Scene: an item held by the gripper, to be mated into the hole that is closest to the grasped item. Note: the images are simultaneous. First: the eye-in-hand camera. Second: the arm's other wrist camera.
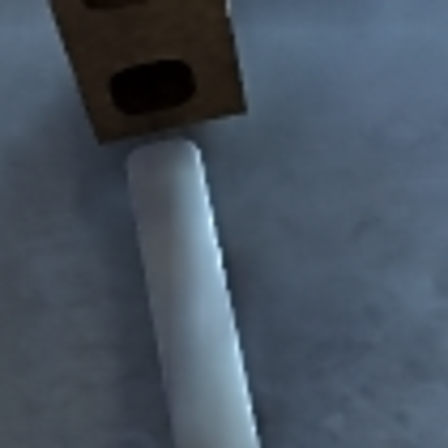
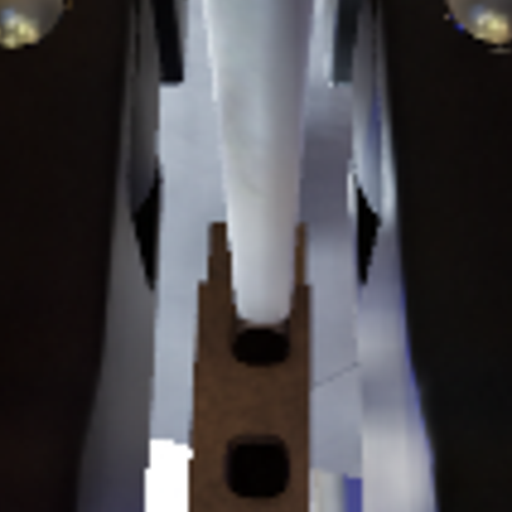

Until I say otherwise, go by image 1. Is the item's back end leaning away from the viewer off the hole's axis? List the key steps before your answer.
If it were straight, the item would be seen about 47° from end-on
It's seen about 53° from end-on
Its back end leans 53 - 47 = 6° away from the viewer, so its leading end points toward the viewer
=> yes

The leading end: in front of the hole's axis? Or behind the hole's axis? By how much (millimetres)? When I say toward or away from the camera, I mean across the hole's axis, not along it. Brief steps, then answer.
Leading end at (161, 154), hole at (152, 87)
Gap along the axis ≈ 10.2 mm
Pushed straight in, it lands at (154, 110)
Its miss has a component of 22.8 px away from the viewer
Scale that way ≈ 4.29 px/mm
Offset = 22.8 / 4.29 = 5.3 mm
=> behind, 5.3 mm
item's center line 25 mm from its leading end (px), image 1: (187, 285)
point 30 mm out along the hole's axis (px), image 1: (177, 226)
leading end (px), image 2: (263, 300)
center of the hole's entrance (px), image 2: (260, 335)
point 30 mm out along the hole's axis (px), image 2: (258, 312)
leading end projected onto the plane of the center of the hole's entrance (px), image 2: (264, 308)

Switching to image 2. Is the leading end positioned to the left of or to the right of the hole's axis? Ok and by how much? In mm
right, 0.8 mm
